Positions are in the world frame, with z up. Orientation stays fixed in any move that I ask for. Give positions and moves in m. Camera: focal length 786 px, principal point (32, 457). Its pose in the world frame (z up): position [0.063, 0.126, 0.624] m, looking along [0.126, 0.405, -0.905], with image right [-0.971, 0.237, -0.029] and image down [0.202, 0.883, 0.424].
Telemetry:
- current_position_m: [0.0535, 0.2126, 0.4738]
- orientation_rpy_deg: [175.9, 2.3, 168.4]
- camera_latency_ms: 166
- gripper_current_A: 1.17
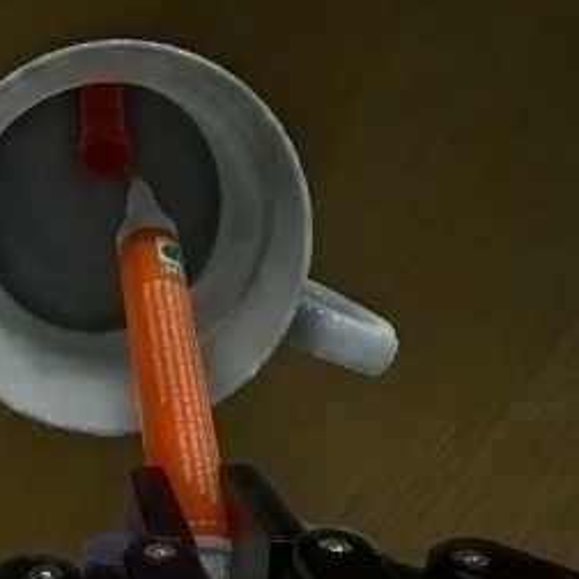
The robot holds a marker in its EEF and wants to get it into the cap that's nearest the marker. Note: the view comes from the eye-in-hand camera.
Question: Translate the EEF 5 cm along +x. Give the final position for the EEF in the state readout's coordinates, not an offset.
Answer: [0.1035, 0.2126, 0.4738]

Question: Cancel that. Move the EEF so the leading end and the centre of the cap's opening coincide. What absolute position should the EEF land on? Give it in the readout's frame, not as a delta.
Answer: [0.0611, 0.2051, 0.4677]
